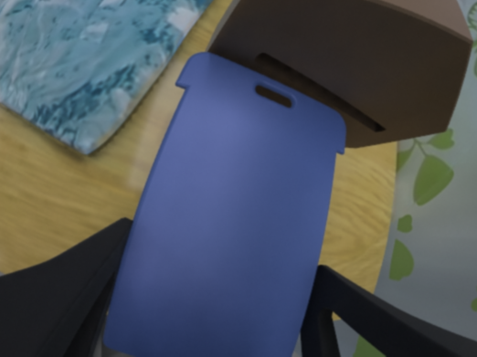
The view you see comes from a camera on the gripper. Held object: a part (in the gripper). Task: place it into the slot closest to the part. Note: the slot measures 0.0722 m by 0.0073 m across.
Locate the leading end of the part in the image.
(277, 82)

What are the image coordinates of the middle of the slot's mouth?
(332, 99)

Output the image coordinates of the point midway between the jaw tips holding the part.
(226, 263)

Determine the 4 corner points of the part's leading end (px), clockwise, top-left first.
(206, 49), (339, 111), (336, 113), (205, 54)

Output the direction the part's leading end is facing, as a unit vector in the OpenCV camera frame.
[0.25, -0.88, 0.41]

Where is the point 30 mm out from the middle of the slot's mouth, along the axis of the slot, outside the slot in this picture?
(321, 170)

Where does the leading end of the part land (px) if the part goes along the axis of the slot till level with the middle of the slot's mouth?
(278, 77)

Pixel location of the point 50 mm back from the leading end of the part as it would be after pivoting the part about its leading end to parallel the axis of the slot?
(242, 215)

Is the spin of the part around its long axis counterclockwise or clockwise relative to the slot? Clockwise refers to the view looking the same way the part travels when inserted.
Counterclockwise

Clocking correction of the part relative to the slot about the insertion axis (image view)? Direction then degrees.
CW 8 deg

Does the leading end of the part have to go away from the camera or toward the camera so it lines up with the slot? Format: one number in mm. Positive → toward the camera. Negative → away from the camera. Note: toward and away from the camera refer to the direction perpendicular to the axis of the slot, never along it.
-8.1

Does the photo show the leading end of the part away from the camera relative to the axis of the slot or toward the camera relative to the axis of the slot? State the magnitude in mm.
Toward, 8.1 mm

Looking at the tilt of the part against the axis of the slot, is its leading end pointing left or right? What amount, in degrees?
Left, 1°

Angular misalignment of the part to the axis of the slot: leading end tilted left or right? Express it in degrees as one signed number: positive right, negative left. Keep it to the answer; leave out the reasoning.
-1

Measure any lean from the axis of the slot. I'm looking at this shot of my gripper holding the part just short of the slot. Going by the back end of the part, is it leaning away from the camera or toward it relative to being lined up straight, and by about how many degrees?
Toward the camera, 7°

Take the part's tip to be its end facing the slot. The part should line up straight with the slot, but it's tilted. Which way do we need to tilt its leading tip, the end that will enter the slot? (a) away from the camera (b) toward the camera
b

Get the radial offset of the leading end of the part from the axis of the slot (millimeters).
24.1 mm
